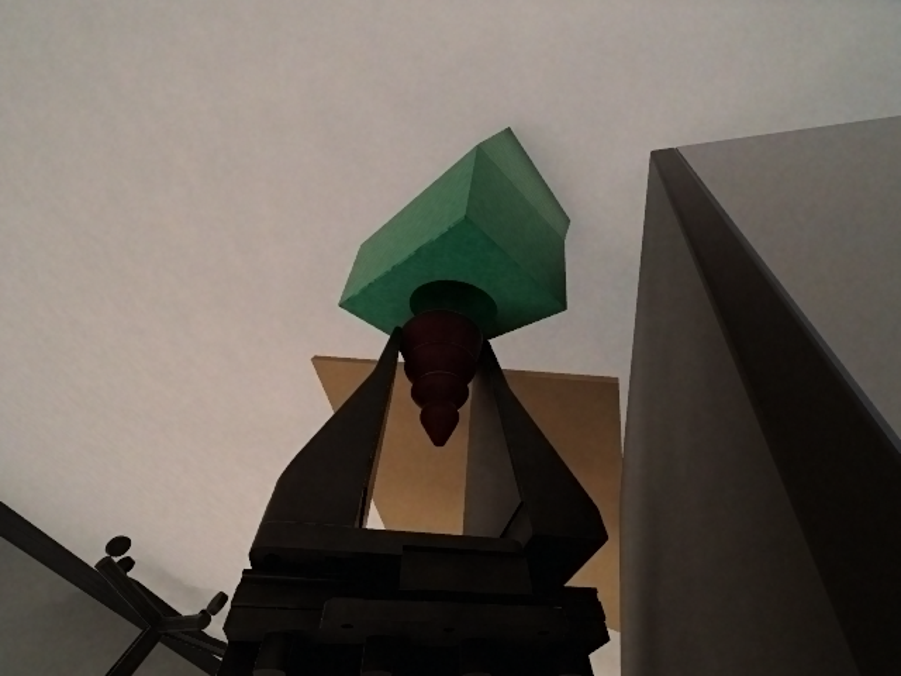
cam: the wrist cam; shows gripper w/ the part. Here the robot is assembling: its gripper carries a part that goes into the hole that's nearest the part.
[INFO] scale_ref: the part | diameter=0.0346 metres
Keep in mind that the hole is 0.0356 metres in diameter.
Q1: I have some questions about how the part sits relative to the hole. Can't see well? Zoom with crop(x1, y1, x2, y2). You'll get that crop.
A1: crop(320, 210, 590, 480)
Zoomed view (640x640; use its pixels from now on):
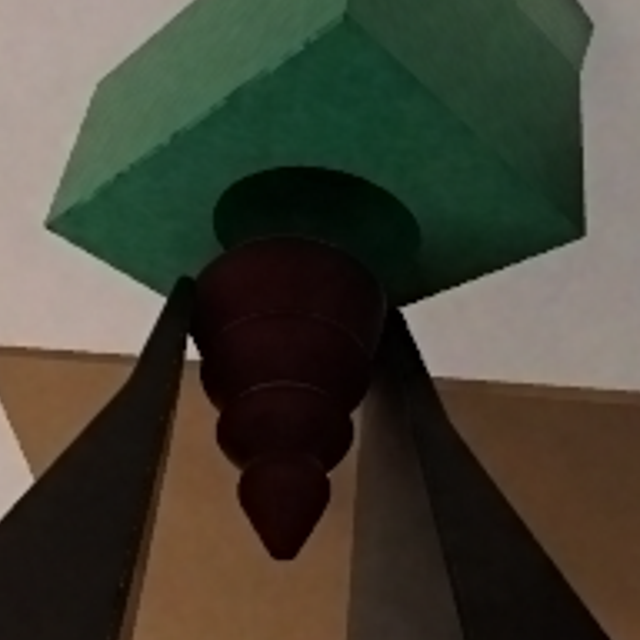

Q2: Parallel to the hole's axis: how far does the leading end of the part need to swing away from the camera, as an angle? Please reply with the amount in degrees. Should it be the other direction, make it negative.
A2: -13

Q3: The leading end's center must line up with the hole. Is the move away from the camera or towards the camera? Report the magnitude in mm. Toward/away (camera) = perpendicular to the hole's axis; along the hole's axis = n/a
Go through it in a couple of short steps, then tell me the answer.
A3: Leading end at [286, 290], hole at [316, 237]
Gap along the axis ≈ 4.4 mm
Pushed straight in, it lands at [290, 270]
Its miss has a component of 37.3 px away from the camera
Scale that way ≈ 3.28 px/mm
Offset = 37.3 / 3.28 = 11.4 mm
Answer: Towards, 11.4 mm
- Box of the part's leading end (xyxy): [204, 227, 369, 345]
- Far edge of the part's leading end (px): [280, 344]
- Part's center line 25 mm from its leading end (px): [285, 402]
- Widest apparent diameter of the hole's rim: 211 px
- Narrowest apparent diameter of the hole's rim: 125 px
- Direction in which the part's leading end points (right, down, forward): [-0.01, -0.72, 0.70]
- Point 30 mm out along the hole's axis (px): [289, 395]
